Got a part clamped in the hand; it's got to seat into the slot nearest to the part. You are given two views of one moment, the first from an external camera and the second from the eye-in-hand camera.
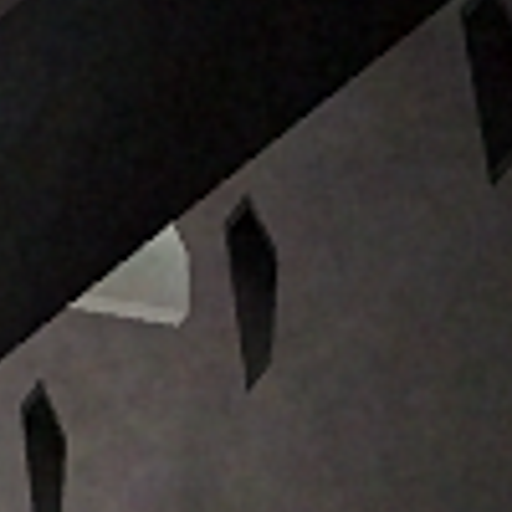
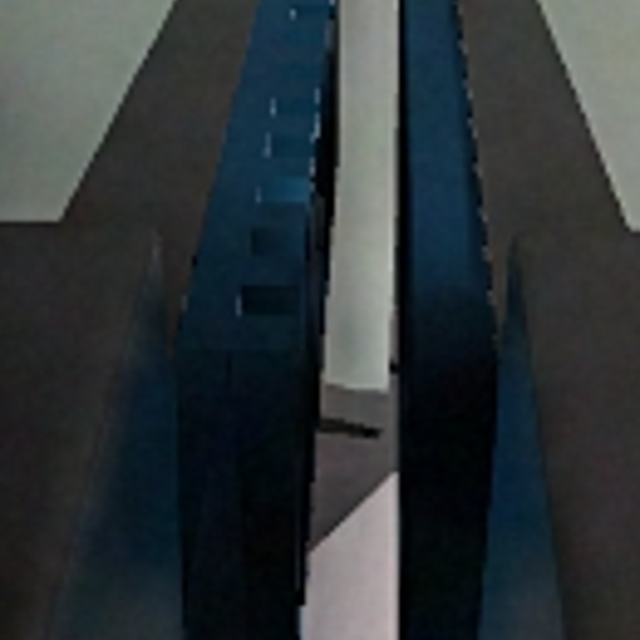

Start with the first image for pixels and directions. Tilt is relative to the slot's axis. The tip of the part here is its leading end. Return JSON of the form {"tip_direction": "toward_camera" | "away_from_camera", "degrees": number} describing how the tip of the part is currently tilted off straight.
{"tip_direction": "away_from_camera", "degrees": 12}
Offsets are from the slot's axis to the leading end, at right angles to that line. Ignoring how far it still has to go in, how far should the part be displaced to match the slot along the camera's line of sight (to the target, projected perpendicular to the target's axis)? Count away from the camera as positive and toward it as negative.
-2.6 mm
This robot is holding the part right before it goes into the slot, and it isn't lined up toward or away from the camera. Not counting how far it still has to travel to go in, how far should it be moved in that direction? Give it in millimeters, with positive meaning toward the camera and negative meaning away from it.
+2.6 mm
